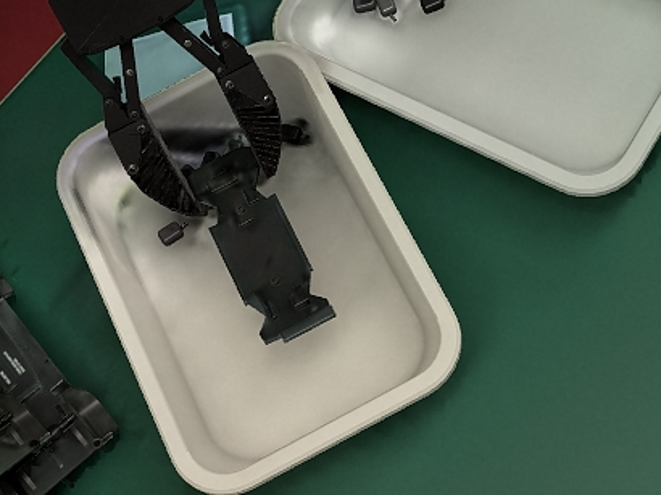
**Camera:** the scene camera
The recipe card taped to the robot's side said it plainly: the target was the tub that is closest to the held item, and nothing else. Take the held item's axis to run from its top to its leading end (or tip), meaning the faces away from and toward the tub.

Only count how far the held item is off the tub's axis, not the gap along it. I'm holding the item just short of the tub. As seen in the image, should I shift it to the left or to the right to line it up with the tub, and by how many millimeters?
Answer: To the left, 10.0 mm
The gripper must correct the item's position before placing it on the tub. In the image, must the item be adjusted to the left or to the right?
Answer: To the left
